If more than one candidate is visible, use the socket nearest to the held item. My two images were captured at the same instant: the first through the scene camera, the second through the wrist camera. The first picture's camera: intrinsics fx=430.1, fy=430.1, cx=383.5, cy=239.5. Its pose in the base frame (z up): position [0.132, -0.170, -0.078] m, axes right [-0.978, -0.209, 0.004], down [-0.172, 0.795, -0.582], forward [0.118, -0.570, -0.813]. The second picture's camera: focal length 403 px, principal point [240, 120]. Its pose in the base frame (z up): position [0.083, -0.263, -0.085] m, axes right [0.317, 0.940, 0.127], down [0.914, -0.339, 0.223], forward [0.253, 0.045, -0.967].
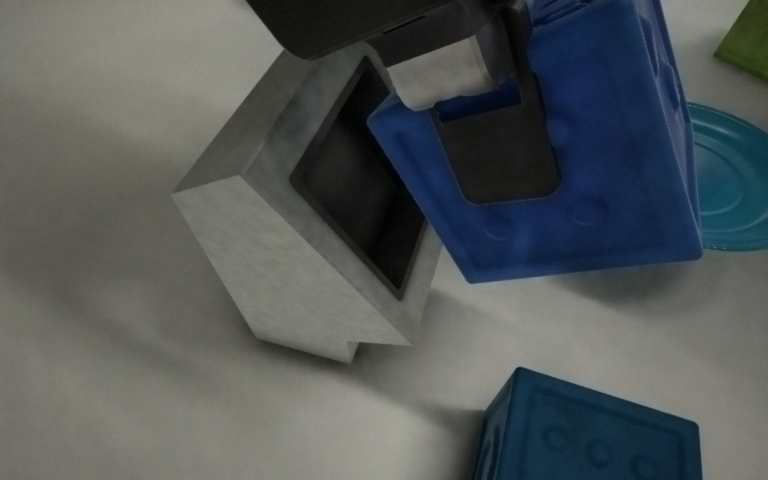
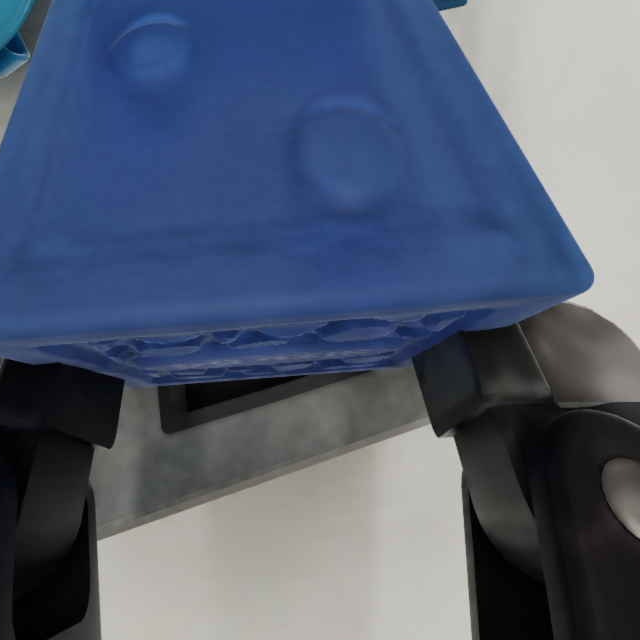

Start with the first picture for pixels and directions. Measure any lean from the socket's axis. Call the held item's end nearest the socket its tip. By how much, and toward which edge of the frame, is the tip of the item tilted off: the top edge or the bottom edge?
4.8° toward the bottom edge
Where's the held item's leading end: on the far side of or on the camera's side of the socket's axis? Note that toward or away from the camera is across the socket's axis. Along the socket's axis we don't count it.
Camera's side
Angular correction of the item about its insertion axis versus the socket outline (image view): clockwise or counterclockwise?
counterclockwise
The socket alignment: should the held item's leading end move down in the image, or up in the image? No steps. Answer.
Down
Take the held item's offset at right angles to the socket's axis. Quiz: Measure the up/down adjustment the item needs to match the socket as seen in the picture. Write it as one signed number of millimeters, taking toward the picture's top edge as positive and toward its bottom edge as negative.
-2.5 mm
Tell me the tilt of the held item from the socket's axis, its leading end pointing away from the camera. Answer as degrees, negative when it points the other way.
+3.5
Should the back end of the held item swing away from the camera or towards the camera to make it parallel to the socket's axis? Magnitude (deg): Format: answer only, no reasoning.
Away, 3.5°
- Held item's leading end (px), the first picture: [453, 156]
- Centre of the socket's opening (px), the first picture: [383, 179]
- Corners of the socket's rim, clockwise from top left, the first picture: [366, 63], [438, 179], [400, 292], [298, 181]
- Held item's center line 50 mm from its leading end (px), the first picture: [652, 92]
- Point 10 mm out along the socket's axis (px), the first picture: [408, 174]
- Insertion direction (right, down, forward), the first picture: [-0.80, 0.08, 0.59]
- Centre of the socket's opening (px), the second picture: [254, 272]
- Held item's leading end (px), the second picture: [258, 236]
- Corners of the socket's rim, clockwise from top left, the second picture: [150, 215], [310, 171], [393, 347], [173, 420]
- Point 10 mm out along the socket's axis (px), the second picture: [251, 256]
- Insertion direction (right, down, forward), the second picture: [0.10, 0.68, 0.72]
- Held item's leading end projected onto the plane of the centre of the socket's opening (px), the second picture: [266, 286]
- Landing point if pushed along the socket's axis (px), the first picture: [374, 174]
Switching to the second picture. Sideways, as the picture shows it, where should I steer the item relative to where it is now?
Further left
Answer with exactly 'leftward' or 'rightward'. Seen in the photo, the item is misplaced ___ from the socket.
rightward
